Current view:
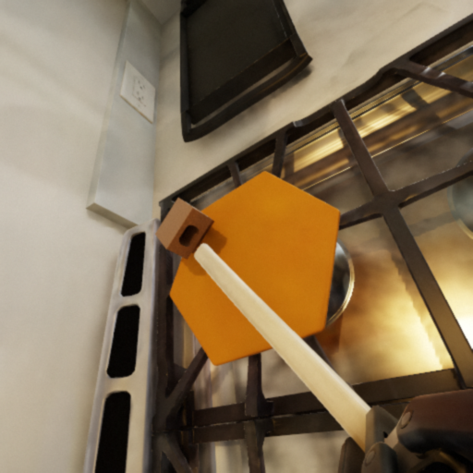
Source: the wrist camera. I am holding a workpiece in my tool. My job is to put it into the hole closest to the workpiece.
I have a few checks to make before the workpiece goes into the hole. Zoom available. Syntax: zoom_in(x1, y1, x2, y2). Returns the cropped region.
zoom_in(140, 200, 240, 300)
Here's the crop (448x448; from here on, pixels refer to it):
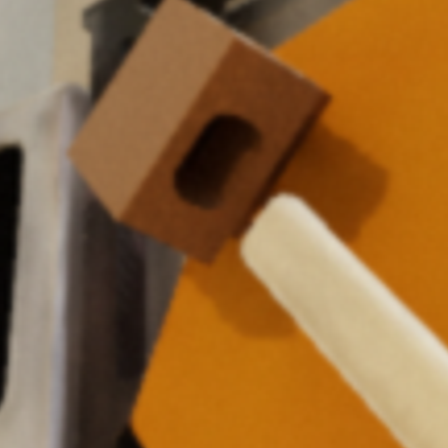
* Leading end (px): (265, 223)
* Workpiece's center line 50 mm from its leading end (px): (411, 376)
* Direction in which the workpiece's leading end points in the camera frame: [-0.55, -0.46, 0.69]
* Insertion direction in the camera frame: [-0.46, -0.31, 0.83]
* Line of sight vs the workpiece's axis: 42.5°
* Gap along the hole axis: 20 mm
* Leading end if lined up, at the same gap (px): (253, 195)
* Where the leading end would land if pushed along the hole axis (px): (230, 188)
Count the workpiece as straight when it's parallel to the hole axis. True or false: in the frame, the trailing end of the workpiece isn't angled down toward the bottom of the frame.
False
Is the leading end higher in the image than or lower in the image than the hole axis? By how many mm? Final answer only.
Lower, 6 mm
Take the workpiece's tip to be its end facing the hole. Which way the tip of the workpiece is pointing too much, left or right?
It points too much to the left.
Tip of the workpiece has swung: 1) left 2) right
1
